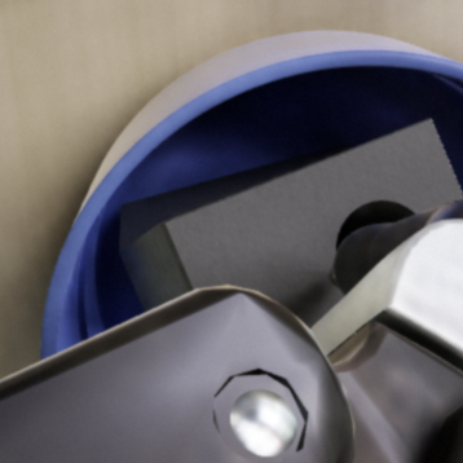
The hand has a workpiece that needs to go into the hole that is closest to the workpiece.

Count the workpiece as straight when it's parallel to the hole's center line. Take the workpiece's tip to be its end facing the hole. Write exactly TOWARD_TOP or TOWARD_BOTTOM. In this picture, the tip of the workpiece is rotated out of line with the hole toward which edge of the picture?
TOWARD_TOP
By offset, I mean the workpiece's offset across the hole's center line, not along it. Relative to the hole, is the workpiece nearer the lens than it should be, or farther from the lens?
Nearer
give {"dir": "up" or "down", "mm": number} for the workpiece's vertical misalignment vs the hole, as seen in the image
{"dir": "down", "mm": 1}
